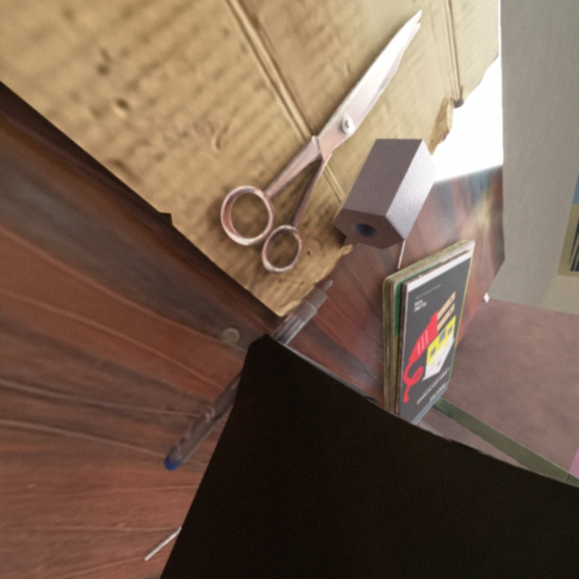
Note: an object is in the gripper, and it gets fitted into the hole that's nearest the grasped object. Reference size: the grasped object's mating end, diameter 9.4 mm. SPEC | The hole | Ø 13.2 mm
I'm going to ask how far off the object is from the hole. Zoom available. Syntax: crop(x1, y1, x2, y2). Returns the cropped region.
crop(250, 170, 450, 370)
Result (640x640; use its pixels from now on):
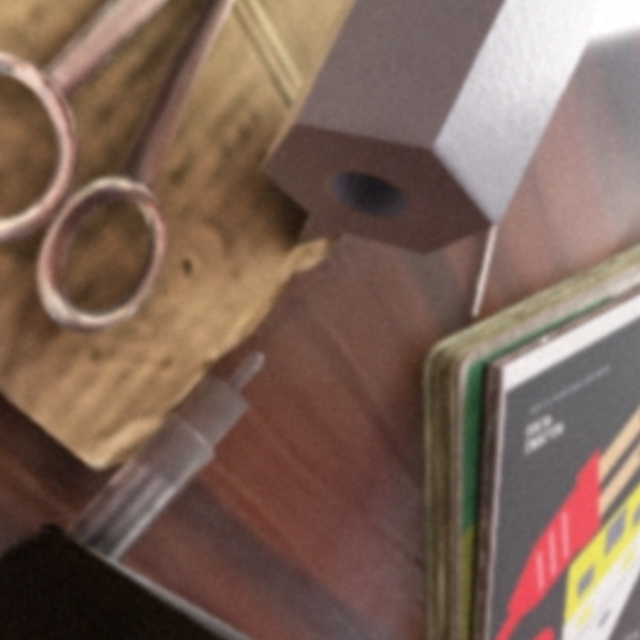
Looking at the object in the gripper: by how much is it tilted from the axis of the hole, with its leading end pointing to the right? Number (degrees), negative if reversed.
15
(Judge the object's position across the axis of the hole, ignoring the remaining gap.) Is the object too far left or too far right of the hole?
left
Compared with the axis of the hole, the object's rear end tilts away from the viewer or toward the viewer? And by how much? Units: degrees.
toward, 5 deg
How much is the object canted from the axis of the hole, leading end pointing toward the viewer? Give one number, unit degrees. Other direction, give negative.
-5
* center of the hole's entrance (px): [367, 195]
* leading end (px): [260, 354]
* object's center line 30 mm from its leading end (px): [134, 496]
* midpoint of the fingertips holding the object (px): [95, 549]
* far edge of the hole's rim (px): [358, 211]
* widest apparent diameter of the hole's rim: 85 px
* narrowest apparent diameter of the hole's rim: 38 px
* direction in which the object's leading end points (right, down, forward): [0.67, -0.74, 0.07]
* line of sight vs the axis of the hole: 64 deg
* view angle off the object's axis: 76 deg
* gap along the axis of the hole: 30.4 mm
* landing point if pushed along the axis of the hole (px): [343, 185]
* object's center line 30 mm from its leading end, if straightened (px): [176, 524]
